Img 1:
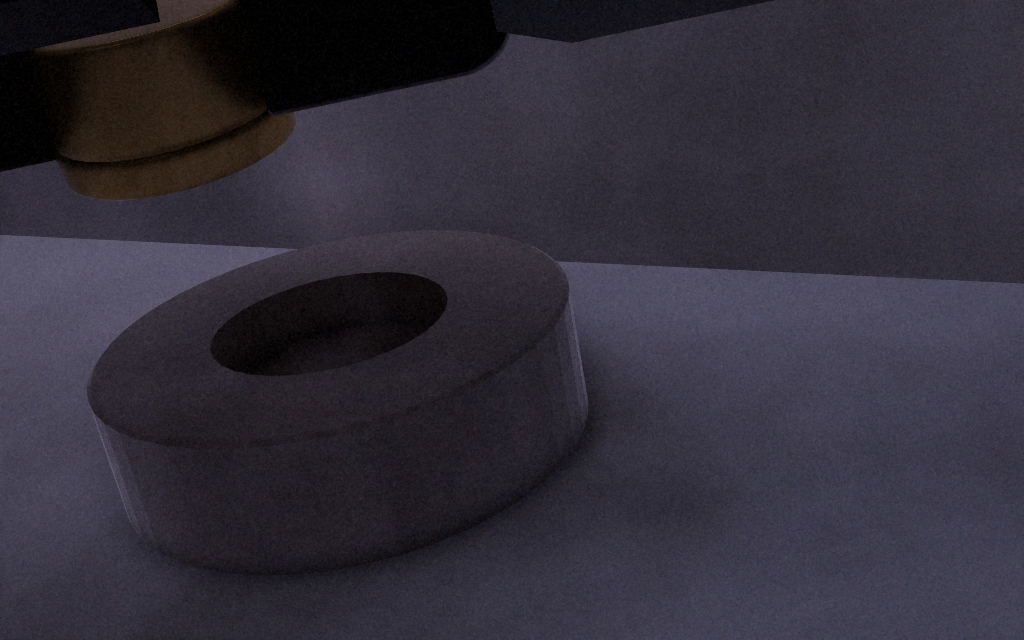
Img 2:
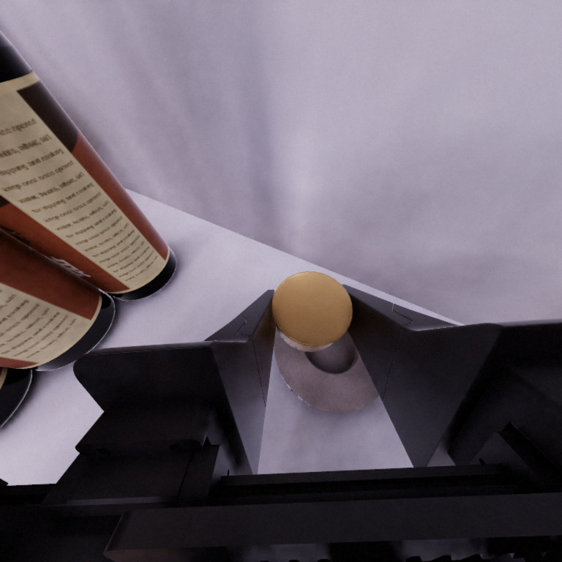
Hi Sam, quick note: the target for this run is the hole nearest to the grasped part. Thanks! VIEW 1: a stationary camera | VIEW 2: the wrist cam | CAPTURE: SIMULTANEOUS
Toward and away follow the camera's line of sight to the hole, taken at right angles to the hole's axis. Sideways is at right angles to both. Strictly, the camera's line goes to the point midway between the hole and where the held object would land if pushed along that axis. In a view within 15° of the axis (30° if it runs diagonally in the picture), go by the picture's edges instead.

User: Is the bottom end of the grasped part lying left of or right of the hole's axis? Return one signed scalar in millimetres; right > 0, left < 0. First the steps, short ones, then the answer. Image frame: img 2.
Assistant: Bottom at [307, 317], hole at [330, 342]
Gap along the axis ≈ 30.4 mm
Pushed straight in, it lands at [304, 332]
Its miss has a component of 27.9 px left
Scale that way ≈ 1.47 px/mm
Offset = 27.9 / 1.47 = 19.0 mm
=> -19.0
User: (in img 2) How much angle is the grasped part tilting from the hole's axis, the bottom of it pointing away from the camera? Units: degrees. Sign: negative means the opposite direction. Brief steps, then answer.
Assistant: If it were straight, the grasped part would be seen about 22° from end-on
It's seen about 16° from end-on
Its rear end leans 22 - 16 = 6° towards the camera, so its bottom points away from the camera
=> 6
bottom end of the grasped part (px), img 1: [183, 150]
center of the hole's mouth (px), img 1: [329, 320]
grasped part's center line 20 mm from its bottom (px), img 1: [142, 31]
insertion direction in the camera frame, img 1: [0.17, 0.90, 0.40]
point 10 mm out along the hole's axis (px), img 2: [333, 338]
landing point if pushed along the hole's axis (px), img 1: [231, 319]
